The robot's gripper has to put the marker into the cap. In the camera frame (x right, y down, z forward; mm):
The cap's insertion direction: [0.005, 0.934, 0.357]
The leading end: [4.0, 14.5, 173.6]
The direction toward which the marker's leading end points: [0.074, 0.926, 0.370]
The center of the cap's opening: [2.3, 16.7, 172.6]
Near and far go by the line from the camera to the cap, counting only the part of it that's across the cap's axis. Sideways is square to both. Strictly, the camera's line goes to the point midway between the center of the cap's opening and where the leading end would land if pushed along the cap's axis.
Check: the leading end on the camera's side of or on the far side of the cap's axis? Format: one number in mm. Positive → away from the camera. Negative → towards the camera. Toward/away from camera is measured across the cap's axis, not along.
+1.7

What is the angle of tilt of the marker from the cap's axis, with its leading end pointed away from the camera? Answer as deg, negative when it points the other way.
+1

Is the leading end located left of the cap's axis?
no

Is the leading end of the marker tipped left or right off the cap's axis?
right
